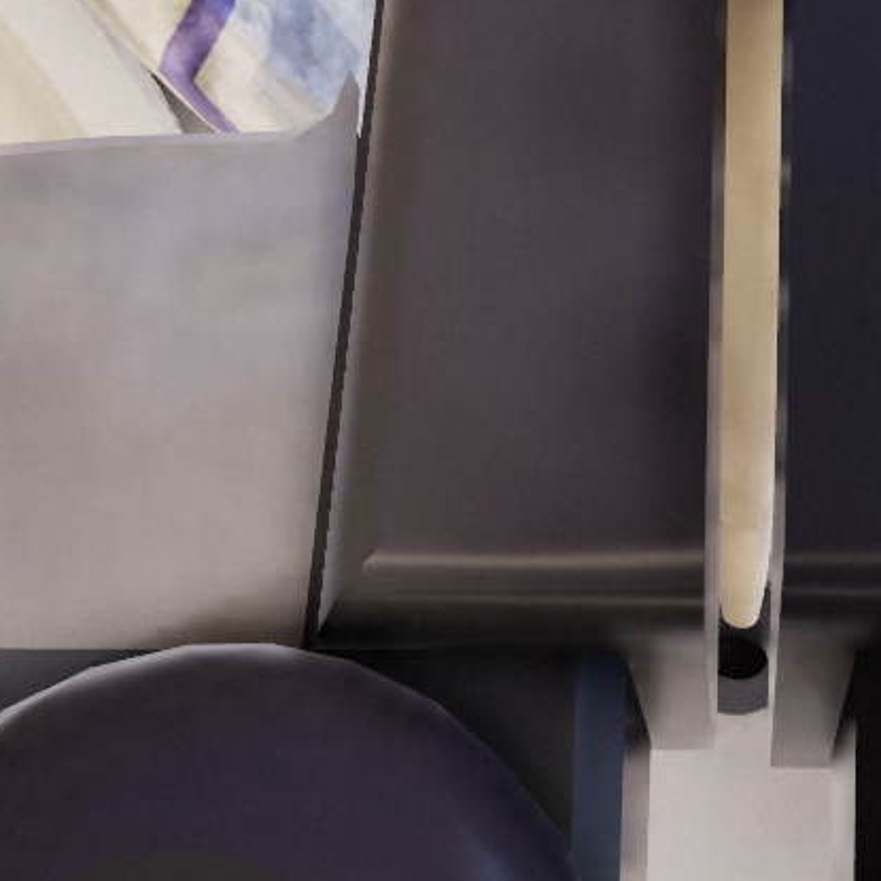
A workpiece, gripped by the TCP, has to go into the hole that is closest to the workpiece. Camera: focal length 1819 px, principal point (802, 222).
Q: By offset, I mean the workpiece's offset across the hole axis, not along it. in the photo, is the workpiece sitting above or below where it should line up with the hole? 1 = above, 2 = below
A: 1

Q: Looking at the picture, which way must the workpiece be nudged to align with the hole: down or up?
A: Down
